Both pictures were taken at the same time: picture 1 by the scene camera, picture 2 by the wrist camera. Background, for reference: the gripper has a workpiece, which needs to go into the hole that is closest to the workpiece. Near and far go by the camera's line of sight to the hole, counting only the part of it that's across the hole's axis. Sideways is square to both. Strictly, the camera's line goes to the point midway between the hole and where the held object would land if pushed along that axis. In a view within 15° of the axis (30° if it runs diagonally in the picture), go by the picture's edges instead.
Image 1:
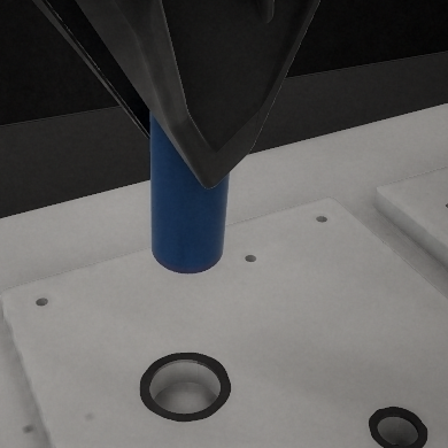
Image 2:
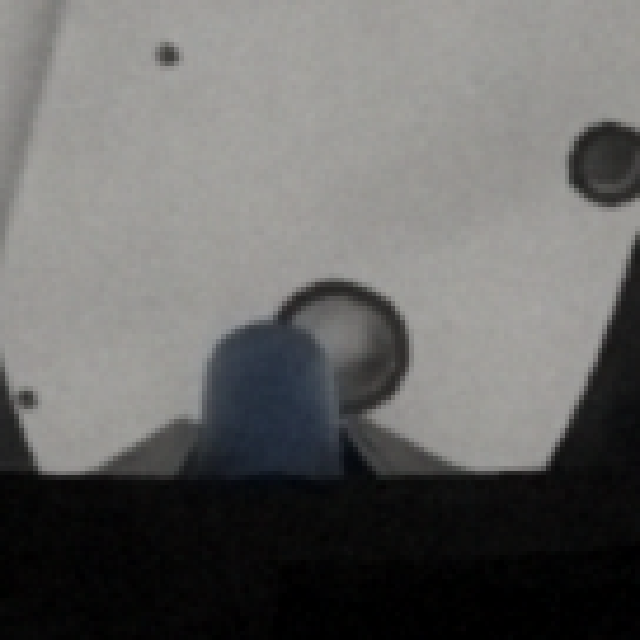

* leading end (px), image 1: (187, 247)
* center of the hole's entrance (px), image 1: (184, 385)
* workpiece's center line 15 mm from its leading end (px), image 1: (189, 199)
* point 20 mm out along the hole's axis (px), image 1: (182, 323)
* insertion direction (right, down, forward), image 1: [0.04, 0.85, 0.52]
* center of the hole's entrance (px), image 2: (338, 350)
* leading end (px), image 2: (268, 377)
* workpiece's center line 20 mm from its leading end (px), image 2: (269, 434)
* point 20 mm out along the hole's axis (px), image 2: (320, 386)
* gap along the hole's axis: 35.9 mm
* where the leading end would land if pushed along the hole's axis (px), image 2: (308, 314)
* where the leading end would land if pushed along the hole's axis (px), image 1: (191, 363)

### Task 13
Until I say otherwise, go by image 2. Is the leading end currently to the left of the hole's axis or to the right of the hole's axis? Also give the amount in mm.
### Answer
6.7 mm left

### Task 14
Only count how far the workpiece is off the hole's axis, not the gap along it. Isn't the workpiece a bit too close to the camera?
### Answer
Yes

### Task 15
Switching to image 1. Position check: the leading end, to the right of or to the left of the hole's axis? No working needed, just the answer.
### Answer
right

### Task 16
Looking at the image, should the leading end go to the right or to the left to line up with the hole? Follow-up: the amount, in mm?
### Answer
1.7 mm left
